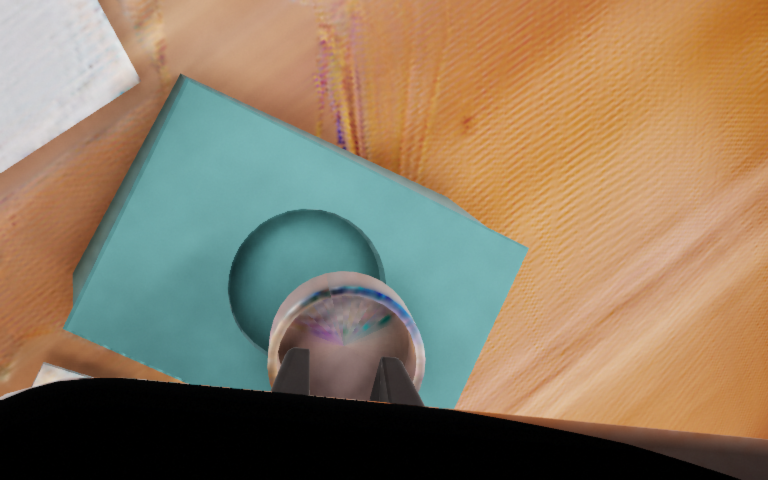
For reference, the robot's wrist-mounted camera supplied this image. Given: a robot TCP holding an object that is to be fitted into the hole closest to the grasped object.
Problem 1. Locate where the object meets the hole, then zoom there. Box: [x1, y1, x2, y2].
[70, 90, 460, 480]
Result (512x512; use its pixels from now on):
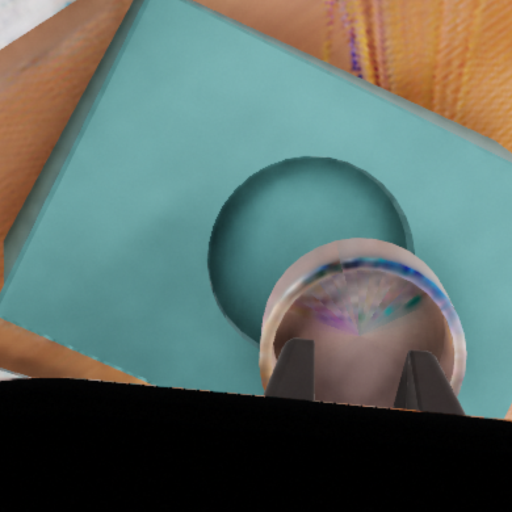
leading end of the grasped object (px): (358, 331)
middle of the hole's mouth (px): (312, 259)
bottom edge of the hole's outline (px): (312, 363)
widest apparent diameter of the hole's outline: 209 px
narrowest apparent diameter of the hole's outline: 204 px
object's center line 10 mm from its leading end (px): (362, 353)
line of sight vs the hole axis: 6 deg
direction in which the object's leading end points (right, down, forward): [-0.10, -0.17, 0.98]
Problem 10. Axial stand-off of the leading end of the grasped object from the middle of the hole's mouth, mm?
Unclear when looking along the axis: probably 12 to 31 mm. A side view would help.
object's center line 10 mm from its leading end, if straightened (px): (367, 342)
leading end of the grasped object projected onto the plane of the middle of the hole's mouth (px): (344, 315)
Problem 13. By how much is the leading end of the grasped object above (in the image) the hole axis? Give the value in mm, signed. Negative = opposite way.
-8.7
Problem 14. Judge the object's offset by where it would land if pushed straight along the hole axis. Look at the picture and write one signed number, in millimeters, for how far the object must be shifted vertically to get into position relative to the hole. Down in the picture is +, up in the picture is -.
-8.7 mm
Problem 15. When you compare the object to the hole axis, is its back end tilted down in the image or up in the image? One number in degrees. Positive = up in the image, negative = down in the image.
-9
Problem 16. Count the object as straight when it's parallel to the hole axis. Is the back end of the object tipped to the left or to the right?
left
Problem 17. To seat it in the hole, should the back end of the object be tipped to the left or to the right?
right
